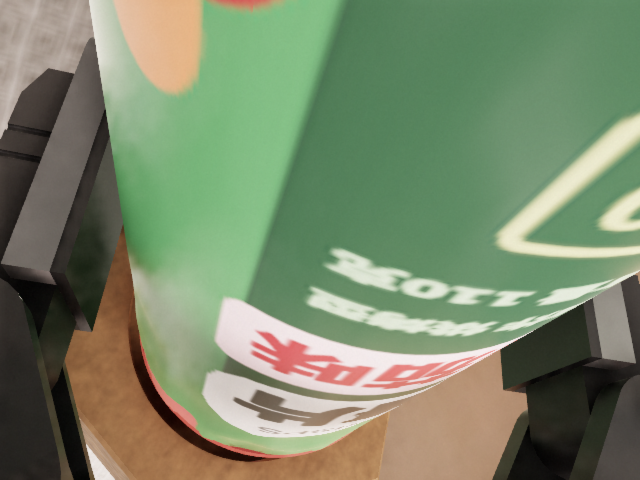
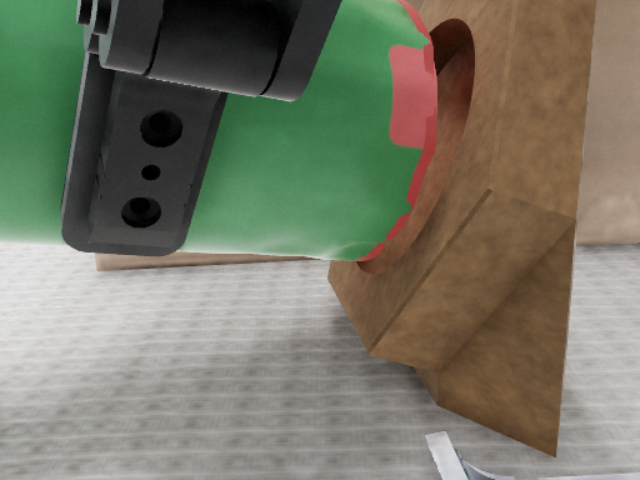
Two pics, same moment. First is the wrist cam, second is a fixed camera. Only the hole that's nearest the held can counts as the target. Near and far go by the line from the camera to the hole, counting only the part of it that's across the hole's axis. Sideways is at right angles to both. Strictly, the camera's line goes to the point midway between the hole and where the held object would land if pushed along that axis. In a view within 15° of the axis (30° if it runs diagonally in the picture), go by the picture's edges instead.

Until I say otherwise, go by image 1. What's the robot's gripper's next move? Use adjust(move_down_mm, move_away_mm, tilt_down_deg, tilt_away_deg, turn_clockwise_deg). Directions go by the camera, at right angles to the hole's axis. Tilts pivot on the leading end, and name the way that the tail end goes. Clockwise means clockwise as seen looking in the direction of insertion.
adjust(-0.5, 0.4, 13, 11, 0)
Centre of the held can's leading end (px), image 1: [275, 319]
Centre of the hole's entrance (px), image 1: [258, 326]
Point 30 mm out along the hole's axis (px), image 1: [310, 299]
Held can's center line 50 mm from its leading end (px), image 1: [322, 226]
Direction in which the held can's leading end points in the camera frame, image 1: [-0.24, 0.46, 0.86]
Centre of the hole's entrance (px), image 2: [404, 148]
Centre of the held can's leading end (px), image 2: [366, 132]
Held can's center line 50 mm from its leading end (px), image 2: [173, 104]
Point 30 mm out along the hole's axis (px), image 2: [297, 111]
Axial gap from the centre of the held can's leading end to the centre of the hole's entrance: 11.2 mm
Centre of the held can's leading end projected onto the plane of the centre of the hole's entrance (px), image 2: [405, 146]
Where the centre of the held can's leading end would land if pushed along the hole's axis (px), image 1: [257, 329]
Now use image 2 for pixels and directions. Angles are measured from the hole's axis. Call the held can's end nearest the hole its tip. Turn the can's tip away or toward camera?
toward
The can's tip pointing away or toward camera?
away
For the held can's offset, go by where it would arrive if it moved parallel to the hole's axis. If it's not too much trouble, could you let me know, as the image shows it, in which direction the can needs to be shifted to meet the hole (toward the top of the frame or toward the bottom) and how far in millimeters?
Toward the bottom of the frame, 0.6 mm
